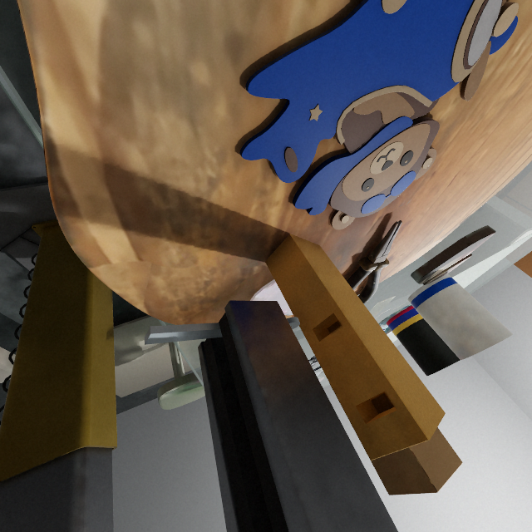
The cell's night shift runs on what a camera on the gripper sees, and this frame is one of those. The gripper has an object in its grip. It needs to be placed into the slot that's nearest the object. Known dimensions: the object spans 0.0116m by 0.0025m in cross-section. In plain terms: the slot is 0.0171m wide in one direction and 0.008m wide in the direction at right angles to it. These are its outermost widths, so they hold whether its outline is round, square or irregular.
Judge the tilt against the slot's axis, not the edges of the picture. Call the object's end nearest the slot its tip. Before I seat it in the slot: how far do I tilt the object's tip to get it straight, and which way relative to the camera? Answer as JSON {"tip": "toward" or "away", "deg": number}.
{"tip": "away", "deg": 8.1}

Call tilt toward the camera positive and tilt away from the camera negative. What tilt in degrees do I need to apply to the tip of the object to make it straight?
-8.1°

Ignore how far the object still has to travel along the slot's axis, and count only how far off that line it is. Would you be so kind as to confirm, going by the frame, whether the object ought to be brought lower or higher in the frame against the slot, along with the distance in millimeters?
Lower, 2.2 mm

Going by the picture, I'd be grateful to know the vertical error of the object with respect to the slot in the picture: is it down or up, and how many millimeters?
Up, 2.2 mm

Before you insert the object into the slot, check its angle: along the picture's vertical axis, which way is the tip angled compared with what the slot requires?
Up

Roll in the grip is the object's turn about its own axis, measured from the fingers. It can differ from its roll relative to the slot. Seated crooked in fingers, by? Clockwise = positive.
+6.2°

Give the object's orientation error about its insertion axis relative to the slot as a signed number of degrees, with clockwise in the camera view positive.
6.1°

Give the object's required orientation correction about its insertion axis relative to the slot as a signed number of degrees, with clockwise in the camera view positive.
-6.1°

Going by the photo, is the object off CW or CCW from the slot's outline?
It's off 6.1° CW.
